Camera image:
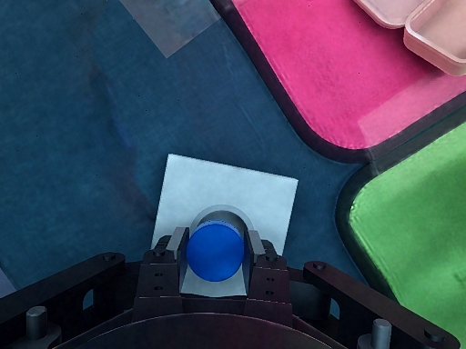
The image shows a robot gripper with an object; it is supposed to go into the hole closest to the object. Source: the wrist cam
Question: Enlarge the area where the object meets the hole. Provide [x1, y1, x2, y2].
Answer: [170, 160, 310, 300]
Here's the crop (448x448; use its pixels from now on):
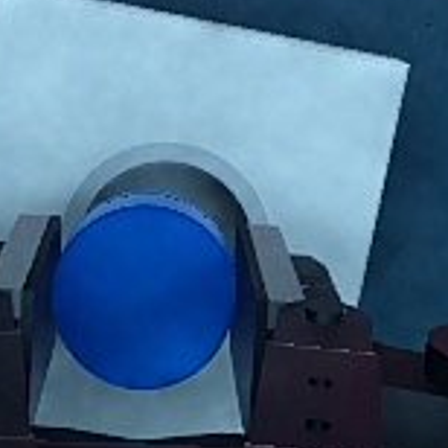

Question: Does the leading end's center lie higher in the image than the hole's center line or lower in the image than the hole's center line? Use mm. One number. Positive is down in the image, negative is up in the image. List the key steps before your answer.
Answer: Leading end at (146, 278), hole at (165, 247)
Gap along the axis ≈ 20.5 mm
Pushed straight in, it lands at (149, 248)
Its miss has a component of 0.5 px down in the image
Scale that way ≈ 5.23 px/mm
Offset = 0.5 / 5.23 = 0.1 mm
=> 0.1

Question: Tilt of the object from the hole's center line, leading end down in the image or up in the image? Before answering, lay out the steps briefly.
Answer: Leading end at (146, 278)
10 mm back along its center line: (145, 290)
If it were straight, that would be at (144, 295)
The difference has a component of 5.5 px up in the image
At about 6.1 px/mm, that's 5.5 / 6.1 = 0.9 mm
Its rear end leans asin(0.9 / 10) = 5° that way, so its leading end points down in the image
=> down
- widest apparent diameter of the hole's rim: 174 px
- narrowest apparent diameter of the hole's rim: 171 px
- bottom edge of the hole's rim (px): (165, 333)
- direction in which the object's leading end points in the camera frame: [-0.04, 0.02, 1.00]
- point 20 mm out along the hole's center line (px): (164, 277)
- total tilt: 5°
